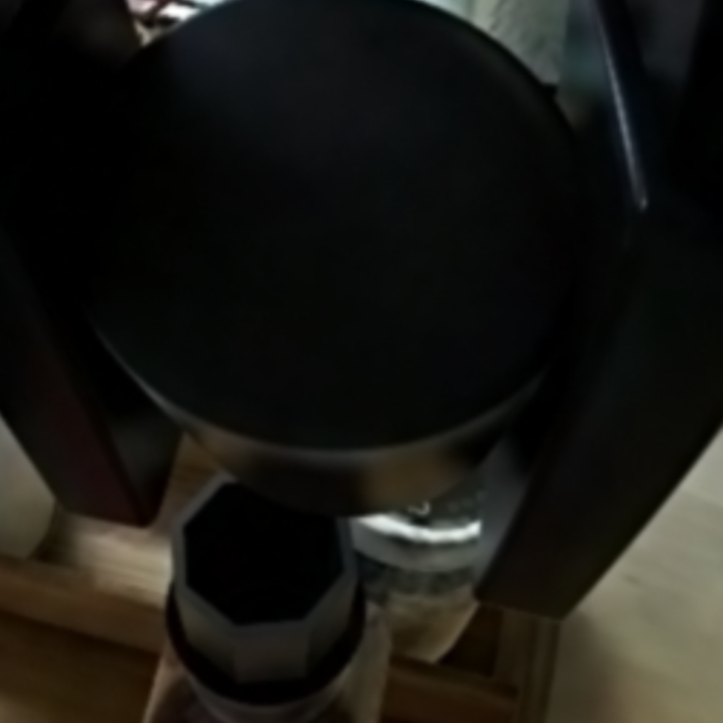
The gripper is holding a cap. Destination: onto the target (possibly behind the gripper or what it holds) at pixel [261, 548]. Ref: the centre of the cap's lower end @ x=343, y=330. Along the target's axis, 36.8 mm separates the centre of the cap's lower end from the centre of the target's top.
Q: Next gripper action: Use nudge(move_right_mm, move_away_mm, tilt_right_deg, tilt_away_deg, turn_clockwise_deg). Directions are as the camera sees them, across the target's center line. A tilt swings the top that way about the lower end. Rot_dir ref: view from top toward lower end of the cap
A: nudge(-7.1, 1.3, 4, 19, 0)
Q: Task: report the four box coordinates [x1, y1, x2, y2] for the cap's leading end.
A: [163, 171, 525, 517]
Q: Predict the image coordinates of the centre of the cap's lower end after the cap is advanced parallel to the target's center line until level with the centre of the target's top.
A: x=326, y=561
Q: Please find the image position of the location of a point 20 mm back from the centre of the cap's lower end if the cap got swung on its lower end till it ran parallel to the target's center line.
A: x=340, y=82
